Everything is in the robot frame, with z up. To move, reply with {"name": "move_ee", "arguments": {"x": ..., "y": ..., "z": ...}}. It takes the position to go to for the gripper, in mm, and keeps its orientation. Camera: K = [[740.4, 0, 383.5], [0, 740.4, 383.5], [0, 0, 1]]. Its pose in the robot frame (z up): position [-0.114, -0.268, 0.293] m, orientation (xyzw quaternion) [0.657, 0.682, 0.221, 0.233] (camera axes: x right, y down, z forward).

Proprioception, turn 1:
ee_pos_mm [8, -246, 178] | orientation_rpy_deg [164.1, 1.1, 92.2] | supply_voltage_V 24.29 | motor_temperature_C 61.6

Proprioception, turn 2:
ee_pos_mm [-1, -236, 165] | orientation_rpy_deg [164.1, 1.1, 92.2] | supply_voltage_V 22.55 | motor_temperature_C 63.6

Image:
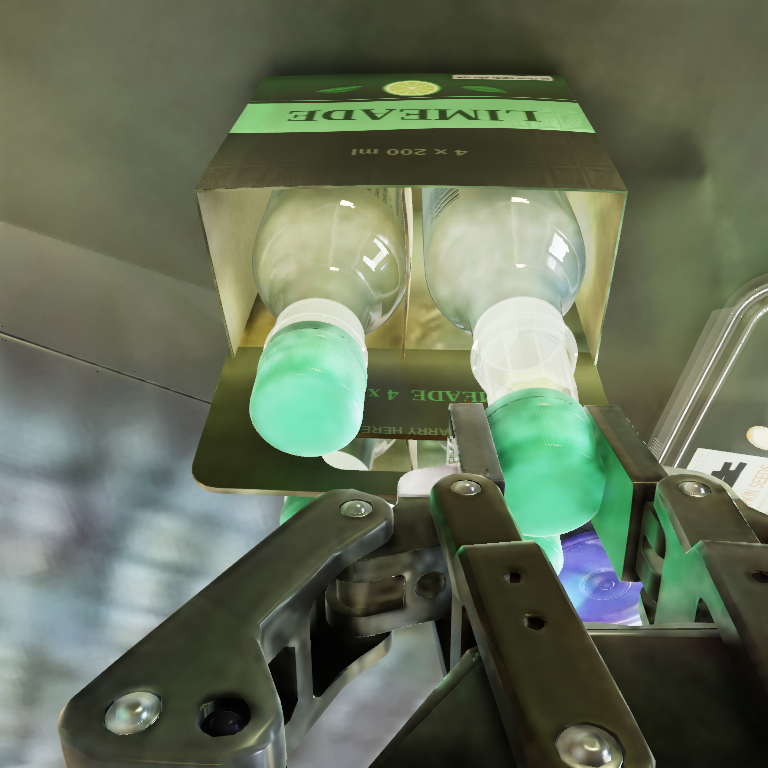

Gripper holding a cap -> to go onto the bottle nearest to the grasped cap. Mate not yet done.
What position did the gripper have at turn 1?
[8, -246, 178]
